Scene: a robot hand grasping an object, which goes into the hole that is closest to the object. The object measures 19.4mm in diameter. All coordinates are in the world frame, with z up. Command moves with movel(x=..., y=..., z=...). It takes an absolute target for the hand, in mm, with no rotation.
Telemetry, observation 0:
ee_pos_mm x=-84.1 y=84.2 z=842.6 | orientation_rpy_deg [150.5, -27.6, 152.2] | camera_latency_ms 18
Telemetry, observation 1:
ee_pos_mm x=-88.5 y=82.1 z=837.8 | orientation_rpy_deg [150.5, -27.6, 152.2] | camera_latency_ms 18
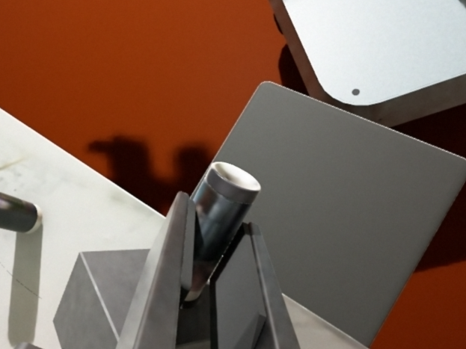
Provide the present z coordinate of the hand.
837.8 mm
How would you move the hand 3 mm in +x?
movel(x=-85.5, y=82.1, z=837.8)
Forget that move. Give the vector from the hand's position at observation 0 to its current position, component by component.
x=-4.4 y=-2.1 z=-4.8
